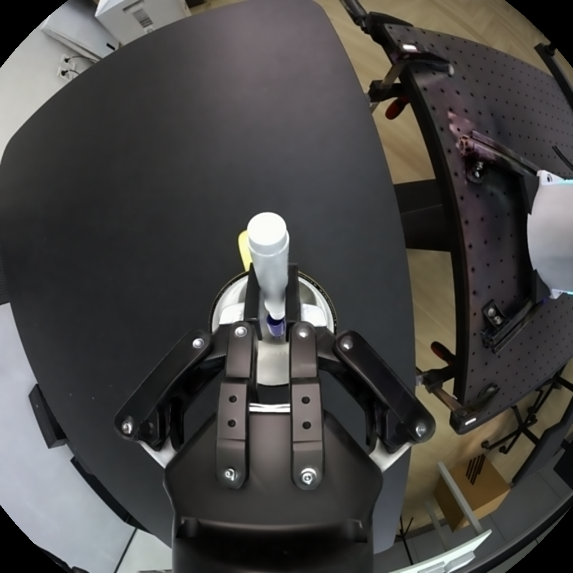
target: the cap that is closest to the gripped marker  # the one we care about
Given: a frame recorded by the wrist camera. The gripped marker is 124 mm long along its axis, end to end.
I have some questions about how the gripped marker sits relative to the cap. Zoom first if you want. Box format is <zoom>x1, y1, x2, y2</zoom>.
<zoom>230, 260, 330, 360</zoom>
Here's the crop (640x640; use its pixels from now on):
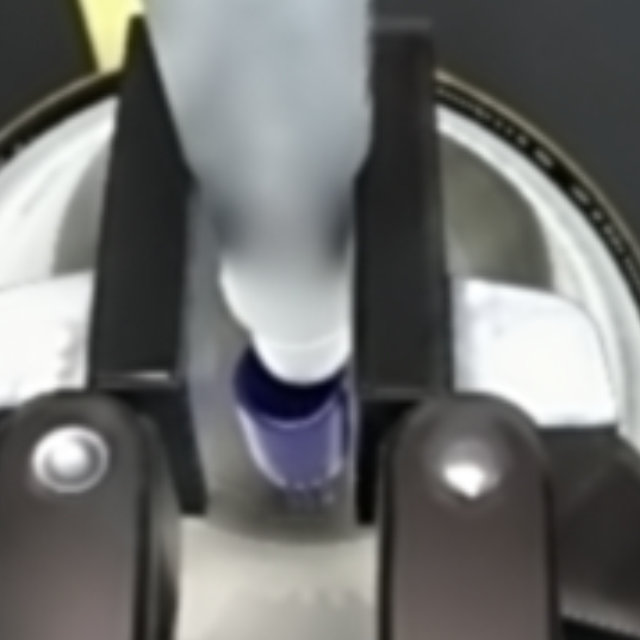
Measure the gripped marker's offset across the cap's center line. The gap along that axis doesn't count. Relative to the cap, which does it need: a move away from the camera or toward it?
away
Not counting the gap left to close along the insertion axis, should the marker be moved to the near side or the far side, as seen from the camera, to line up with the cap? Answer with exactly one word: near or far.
far
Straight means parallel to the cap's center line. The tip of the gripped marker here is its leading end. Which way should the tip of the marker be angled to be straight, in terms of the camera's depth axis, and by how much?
Toward the camera, 11°
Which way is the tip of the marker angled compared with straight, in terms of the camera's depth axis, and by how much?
Away from the camera, 11°
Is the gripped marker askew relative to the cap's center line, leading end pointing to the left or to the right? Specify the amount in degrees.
0 degrees
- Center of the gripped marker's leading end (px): (303, 335)
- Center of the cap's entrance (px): (289, 379)
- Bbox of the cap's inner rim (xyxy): [242, 336, 335, 422]
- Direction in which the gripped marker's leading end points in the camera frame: [-0.01, 0.32, 0.95]
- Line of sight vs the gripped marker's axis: 13 degrees
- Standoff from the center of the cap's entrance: 28.5 mm
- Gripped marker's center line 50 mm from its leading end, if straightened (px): (272, 122)
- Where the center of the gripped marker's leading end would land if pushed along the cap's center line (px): (315, 418)
